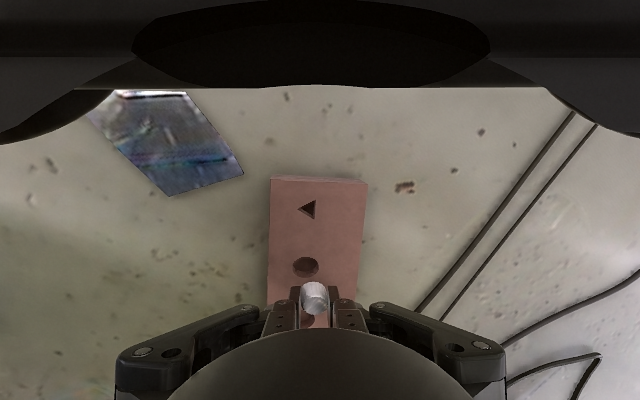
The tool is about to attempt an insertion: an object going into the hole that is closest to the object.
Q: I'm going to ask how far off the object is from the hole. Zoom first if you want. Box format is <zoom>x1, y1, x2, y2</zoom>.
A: <zoom>280, 230, 380, 330</zoom>
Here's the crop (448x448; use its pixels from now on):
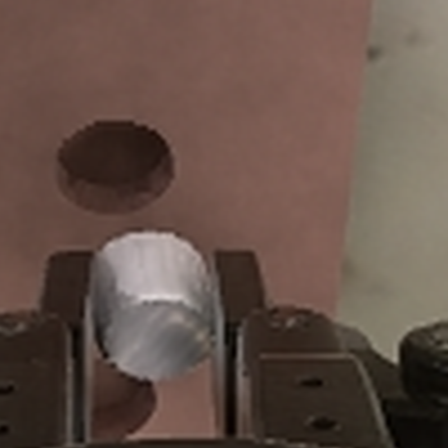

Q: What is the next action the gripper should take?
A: Swing the object's tail end 2° further from the camera, pivoting on its leading end. Shift the object 2.9 mm to the left and 10.4 mm nearer to the camera. Then push it straight in.
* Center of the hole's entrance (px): (114, 168)
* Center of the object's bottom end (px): (146, 278)
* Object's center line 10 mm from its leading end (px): (152, 314)
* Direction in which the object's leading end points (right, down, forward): [-0.11, -0.18, 0.98]
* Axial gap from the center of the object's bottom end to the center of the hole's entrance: 17.1 mm
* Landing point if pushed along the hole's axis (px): (138, 220)
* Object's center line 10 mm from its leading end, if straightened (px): (152, 317)
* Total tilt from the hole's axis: 2°
